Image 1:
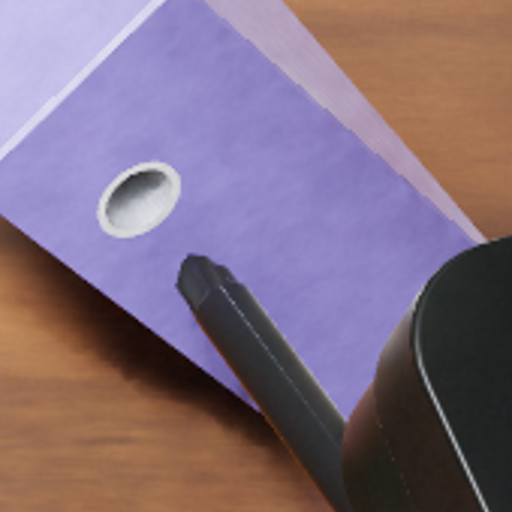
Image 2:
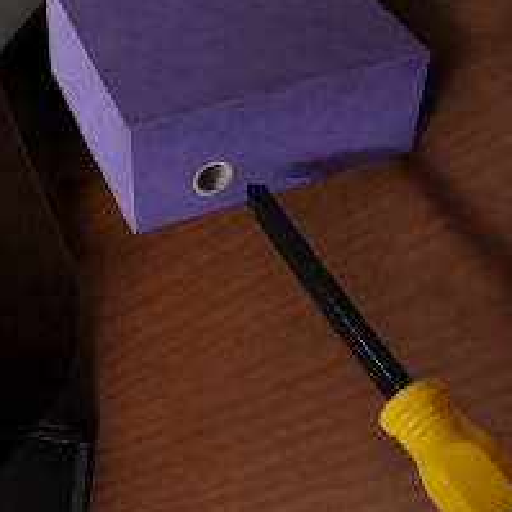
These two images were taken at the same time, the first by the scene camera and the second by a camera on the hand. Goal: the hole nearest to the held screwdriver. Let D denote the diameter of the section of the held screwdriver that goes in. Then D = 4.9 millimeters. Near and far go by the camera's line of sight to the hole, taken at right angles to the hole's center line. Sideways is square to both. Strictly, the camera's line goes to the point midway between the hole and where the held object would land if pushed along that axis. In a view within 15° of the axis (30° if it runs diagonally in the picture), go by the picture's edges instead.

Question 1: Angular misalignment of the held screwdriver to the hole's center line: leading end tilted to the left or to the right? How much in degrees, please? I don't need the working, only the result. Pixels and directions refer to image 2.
left, 1°

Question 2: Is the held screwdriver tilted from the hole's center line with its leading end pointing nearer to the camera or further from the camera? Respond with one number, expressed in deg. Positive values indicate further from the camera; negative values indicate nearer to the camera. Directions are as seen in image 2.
-2

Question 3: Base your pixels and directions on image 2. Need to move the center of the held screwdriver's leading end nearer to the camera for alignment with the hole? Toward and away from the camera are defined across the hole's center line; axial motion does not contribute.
yes

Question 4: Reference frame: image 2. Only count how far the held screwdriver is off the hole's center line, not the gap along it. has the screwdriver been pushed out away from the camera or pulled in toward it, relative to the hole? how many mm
pushed out away from the camera, 2.8 mm
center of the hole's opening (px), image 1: [139, 199]
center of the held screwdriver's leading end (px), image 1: [188, 259]
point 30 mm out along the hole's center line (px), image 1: [324, 437]
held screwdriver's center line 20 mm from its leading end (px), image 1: [309, 423]
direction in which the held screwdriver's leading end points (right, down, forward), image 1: [-0.46, -0.65, 0.61]
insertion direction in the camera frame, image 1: [-0.46, -0.62, 0.63]
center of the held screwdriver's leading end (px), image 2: [249, 186]
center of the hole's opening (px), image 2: [212, 178]
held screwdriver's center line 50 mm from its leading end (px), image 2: [420, 414]
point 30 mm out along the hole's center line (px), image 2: [298, 305]
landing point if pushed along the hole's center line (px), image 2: [240, 173]
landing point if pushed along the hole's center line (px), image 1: [167, 232]

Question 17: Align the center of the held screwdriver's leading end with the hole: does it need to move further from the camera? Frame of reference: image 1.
no
